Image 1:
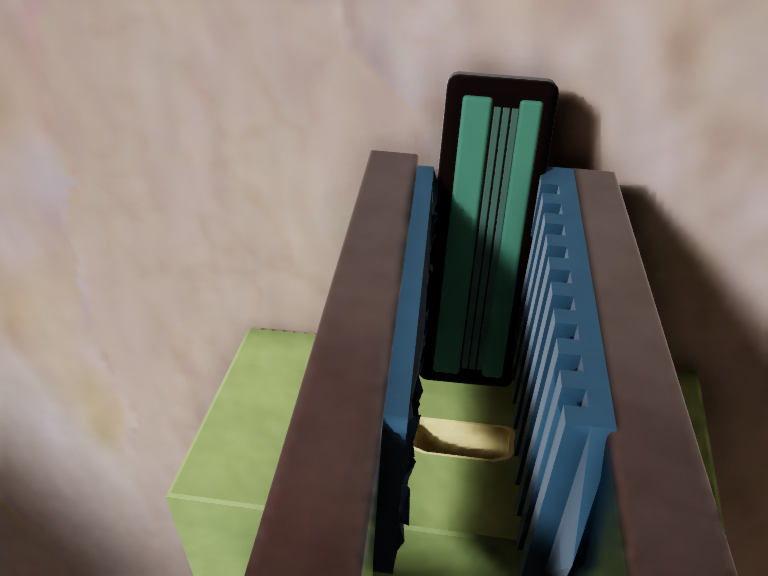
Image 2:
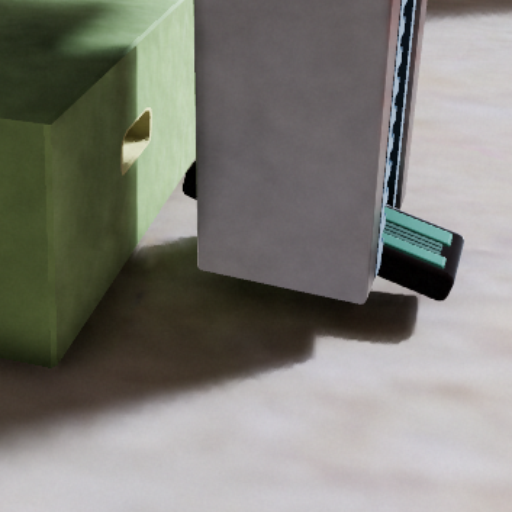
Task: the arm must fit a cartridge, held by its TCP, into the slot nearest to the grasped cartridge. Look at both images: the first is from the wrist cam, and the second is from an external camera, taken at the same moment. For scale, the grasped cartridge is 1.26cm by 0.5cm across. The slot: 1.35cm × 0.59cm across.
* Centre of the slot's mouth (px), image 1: [460, 438]
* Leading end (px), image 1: [464, 377]
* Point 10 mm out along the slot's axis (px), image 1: [461, 388]
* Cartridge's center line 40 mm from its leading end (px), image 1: [503, 76]
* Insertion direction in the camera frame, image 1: [0.05, 0.79, 0.62]
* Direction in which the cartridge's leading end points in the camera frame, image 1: [-0.07, 0.90, 0.43]
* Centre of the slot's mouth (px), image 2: [137, 138]
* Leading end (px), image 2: [196, 163]
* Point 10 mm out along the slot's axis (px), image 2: [201, 147]
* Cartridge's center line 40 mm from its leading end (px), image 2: [456, 269]
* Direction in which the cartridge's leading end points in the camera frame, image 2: [-0.90, -0.37, 0.23]
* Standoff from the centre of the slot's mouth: 9.4 mm
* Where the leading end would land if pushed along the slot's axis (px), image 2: [136, 154]
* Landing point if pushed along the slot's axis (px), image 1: [463, 425]
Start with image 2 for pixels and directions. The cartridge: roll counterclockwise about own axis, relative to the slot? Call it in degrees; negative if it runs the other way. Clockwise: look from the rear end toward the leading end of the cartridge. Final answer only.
6
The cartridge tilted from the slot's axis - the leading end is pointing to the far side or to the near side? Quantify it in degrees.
Near side, 2°
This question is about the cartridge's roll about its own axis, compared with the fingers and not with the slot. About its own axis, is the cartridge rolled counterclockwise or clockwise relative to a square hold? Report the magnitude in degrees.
Counterclockwise, 1°
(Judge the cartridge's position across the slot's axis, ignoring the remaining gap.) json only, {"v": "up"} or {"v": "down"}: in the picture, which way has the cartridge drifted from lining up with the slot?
{"v": "down"}
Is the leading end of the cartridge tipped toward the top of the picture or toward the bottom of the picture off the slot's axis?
Up
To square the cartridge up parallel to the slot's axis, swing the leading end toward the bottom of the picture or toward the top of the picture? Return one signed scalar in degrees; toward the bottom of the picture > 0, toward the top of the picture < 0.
14
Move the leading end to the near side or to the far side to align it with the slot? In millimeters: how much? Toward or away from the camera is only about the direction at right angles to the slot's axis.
Near side, 0.9 mm
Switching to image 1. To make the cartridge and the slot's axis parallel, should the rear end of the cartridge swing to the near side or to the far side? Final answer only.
Near side
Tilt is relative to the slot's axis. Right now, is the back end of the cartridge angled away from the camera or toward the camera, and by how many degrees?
Away from the camera, 14 degrees
